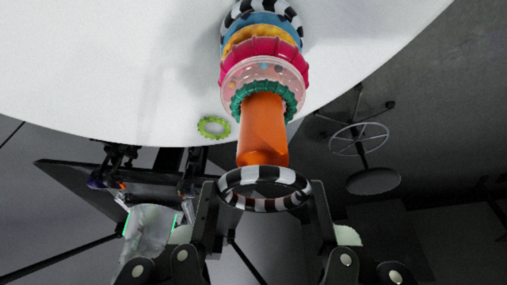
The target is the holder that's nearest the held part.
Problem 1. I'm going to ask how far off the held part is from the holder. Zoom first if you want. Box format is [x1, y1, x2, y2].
[190, 90, 320, 220]
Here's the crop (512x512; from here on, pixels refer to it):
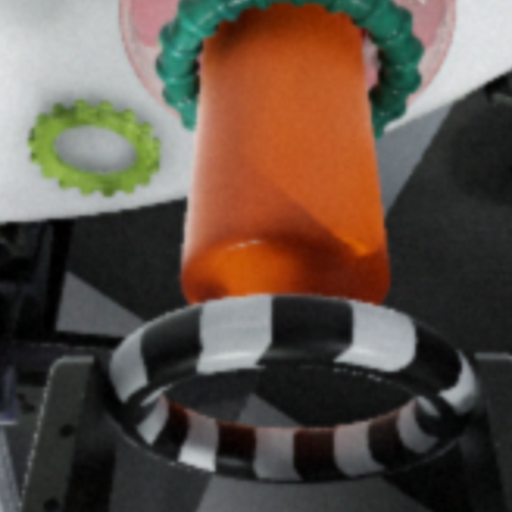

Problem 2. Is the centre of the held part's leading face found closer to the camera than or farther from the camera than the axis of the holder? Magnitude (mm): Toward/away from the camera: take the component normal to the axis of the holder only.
Closer, 9 mm
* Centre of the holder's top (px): (284,297)
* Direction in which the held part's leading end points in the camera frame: [0.03, -0.81, 0.59]

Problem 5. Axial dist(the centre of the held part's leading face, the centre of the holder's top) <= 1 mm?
No
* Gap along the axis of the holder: 20 mm
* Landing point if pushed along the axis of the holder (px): (285,272)
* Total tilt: 0°
